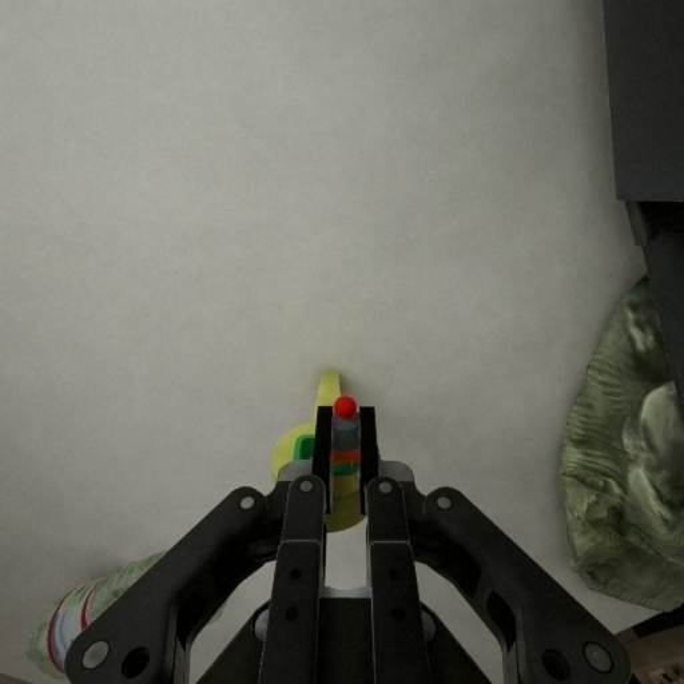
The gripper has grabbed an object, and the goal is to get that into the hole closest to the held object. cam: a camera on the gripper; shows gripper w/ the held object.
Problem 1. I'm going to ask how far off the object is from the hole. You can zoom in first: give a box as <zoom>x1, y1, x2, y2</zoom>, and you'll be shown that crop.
<zoom>290, 360, 450, 520</zoom>
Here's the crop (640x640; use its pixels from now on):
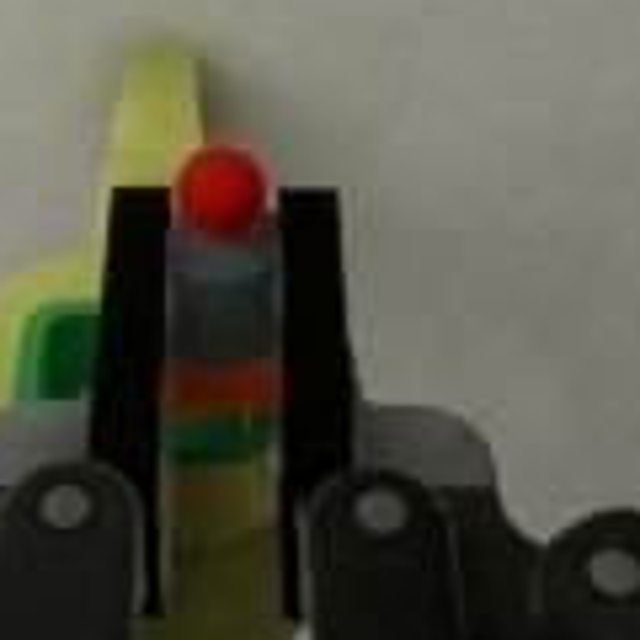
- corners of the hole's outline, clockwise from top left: (46, 312), (247, 313), (251, 449), (27, 448)
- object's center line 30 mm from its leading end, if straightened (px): (224, 148)

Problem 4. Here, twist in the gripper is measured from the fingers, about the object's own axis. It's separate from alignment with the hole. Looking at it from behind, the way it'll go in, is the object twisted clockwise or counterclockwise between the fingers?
counterclockwise

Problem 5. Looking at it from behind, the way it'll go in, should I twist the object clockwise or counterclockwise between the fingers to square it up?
clockwise
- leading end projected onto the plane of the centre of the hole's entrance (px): (221, 381)
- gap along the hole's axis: 2 mm

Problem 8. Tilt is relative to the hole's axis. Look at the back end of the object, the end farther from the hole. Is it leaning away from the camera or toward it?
Toward it

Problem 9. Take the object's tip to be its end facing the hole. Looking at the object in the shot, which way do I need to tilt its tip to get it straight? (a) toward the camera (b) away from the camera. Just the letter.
a
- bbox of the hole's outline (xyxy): [27, 312, 251, 449]

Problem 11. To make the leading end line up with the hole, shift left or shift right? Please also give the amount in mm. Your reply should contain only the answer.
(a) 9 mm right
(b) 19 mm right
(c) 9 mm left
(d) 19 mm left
c

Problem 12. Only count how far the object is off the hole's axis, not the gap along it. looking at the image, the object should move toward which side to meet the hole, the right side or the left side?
the left side
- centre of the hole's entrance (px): (143, 377)

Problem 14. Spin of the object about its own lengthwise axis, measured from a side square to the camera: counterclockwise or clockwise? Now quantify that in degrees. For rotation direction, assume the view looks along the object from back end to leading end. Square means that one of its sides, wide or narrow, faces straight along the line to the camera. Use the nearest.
counterclockwise, 5.0°
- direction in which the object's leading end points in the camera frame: [0.01, 0.86, 0.52]
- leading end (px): (222, 366)
